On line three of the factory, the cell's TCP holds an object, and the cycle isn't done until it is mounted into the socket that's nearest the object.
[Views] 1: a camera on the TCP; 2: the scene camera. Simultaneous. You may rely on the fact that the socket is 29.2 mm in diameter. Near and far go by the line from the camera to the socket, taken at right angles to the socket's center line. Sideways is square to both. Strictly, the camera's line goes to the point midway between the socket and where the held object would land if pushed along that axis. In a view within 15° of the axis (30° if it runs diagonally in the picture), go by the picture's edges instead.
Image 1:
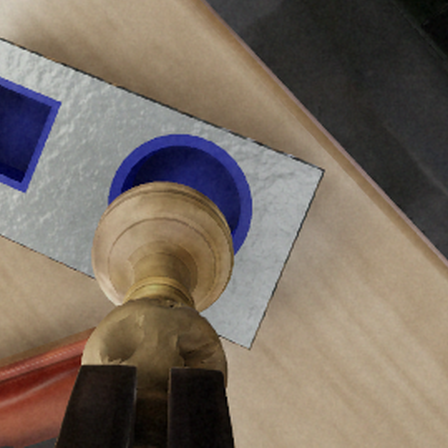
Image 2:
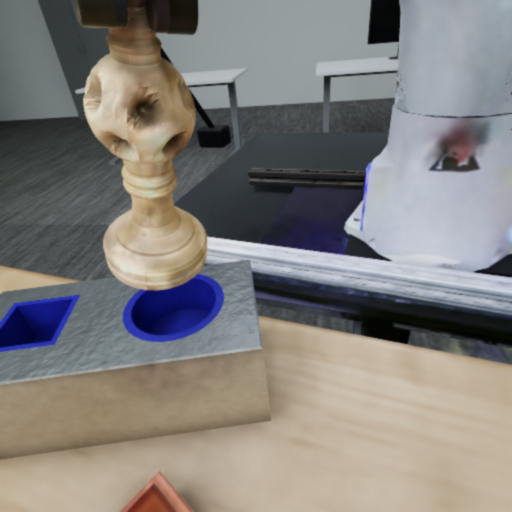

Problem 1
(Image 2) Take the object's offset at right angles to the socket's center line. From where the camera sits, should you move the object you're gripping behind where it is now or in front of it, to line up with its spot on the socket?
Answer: Behind
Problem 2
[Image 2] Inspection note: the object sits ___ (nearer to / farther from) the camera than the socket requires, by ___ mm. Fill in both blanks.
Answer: Nearer to, 5 mm
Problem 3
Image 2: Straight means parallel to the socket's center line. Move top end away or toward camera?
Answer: away
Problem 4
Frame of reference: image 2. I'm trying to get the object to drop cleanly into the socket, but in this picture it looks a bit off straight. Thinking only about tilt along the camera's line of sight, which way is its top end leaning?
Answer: Toward the camera
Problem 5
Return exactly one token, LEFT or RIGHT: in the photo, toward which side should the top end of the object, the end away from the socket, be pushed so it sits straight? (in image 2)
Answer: LEFT
